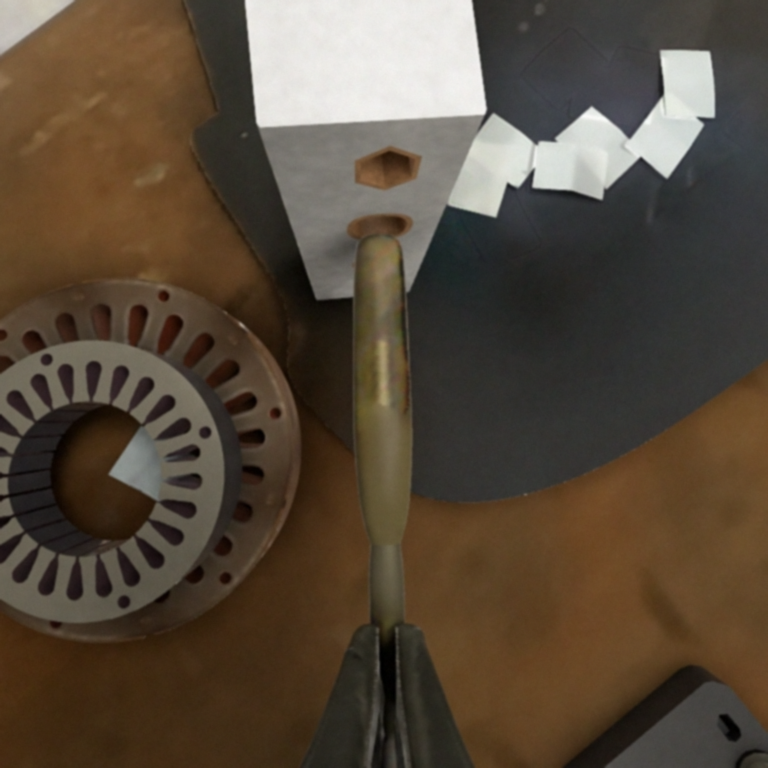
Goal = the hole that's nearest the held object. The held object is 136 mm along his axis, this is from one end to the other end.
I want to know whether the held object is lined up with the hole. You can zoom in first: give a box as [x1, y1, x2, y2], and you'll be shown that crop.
[310, 150, 540, 380]
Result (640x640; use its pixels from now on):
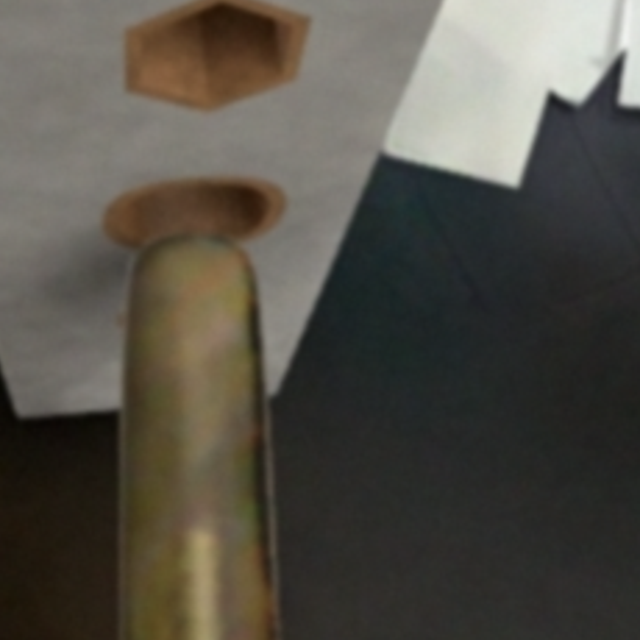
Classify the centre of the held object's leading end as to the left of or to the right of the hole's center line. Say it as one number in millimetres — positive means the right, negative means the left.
-0.7
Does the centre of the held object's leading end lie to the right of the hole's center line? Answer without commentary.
no
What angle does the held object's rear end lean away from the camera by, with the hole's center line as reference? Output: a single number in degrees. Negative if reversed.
-5
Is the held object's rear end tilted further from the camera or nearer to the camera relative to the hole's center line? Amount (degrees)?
nearer, 5°
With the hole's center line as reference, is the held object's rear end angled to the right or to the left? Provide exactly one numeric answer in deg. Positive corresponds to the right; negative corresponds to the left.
-5
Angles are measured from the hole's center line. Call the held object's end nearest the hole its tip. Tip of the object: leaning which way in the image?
Right
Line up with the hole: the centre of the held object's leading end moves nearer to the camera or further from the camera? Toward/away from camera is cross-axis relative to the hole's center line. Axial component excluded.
further
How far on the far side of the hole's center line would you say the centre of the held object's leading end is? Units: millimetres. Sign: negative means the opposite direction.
-1.7
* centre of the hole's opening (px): (194, 216)
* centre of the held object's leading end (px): (190, 252)
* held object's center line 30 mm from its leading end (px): (197, 578)
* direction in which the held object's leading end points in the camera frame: [-0.02, -0.99, 0.16]
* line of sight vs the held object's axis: 62°
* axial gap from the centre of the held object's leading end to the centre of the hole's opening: 4.1 mm
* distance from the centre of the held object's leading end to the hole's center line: 1.8 mm
